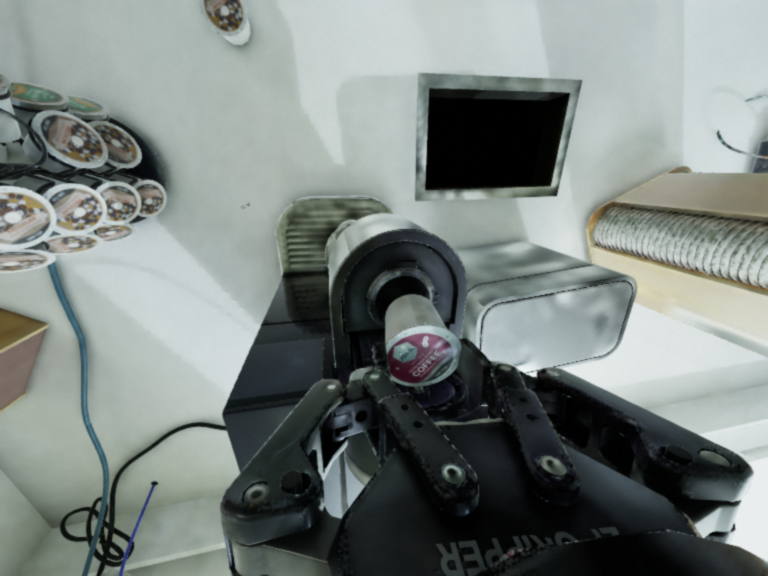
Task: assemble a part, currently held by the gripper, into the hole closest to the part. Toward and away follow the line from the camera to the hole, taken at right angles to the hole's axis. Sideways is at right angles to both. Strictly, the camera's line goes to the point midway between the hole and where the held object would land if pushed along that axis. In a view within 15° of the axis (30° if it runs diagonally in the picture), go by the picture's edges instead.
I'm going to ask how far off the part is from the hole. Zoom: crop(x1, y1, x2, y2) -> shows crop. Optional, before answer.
crop(320, 240, 460, 380)
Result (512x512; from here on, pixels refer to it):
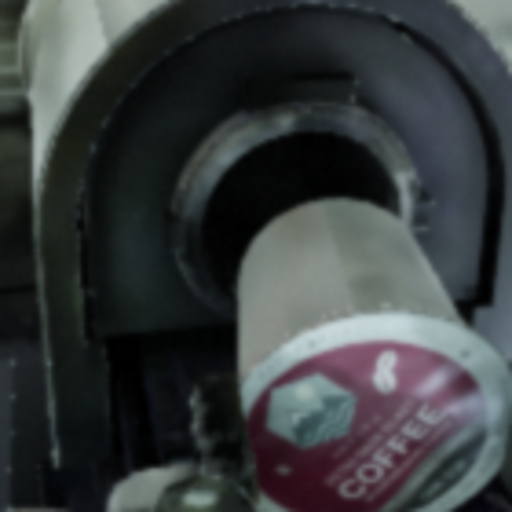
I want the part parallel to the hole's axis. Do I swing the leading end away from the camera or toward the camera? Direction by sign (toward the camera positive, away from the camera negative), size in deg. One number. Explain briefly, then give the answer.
If it were straight, the part would be seen about 33° from end-on
It's seen about 37° from end-on
Its tail end leans 37 - 33 = 4° away from the camera, so its leading end points toward the camera
Final answer: -4
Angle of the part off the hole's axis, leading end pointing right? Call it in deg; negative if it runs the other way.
9
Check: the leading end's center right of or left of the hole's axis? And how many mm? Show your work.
Leading end at (329, 274), hole at (302, 227)
Gap along the axis ≈ 22.7 mm
Pushed straight in, it lands at (301, 227)
Its miss has a component of 0.5 px left
Scale that way ≈ 4.46 px/mm
Offset = 0.5 / 4.46 = 0.1 mm
Final answer: left, 0.1 mm
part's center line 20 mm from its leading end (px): (346, 337)
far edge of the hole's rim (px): (345, 301)
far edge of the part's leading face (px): (366, 336)
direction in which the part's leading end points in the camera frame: [-0.08, -0.50, 0.86]
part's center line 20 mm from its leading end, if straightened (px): (359, 325)
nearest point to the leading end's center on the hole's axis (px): (330, 275)
